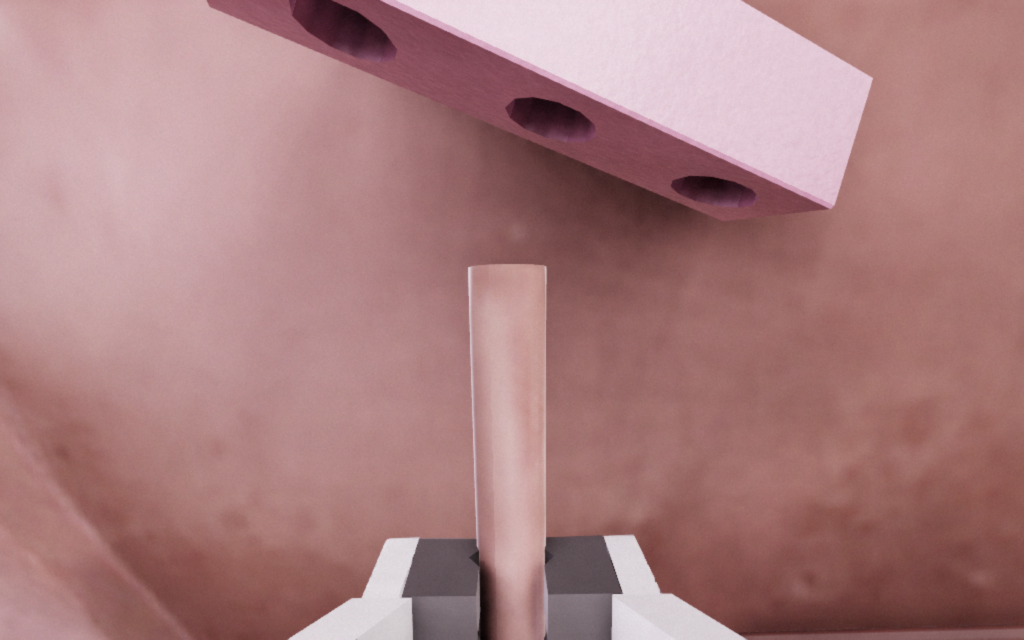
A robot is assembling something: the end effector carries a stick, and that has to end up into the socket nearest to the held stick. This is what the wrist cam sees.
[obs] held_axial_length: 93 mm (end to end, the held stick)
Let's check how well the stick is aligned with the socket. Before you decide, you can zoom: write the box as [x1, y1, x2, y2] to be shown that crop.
[120, 0, 740, 620]
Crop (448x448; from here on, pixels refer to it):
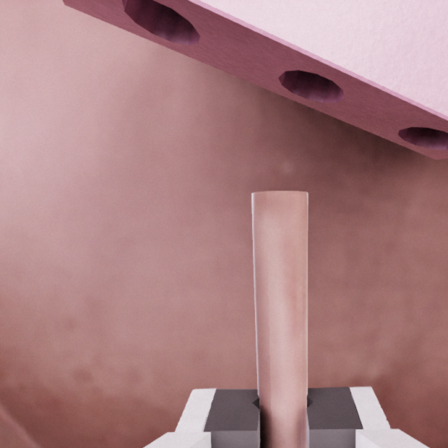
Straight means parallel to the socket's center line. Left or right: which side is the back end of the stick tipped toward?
Right
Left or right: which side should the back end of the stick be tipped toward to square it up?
Left
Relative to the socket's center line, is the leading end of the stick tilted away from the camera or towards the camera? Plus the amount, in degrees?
0°
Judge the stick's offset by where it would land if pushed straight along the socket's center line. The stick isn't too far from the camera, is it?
Yes, it is.
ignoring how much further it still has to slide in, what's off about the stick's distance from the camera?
it's too far
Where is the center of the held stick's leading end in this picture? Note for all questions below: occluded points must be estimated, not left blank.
x=279, y=193
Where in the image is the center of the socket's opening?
x=311, y=87
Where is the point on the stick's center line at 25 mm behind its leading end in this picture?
x=281, y=312
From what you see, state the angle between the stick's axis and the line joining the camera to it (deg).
86
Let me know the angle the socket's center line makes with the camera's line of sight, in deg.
70
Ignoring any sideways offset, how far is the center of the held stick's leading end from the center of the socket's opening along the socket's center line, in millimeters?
22 mm
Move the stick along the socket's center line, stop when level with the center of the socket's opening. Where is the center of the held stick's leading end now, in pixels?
x=309, y=93
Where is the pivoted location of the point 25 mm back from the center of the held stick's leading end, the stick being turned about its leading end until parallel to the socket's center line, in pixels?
x=245, y=307
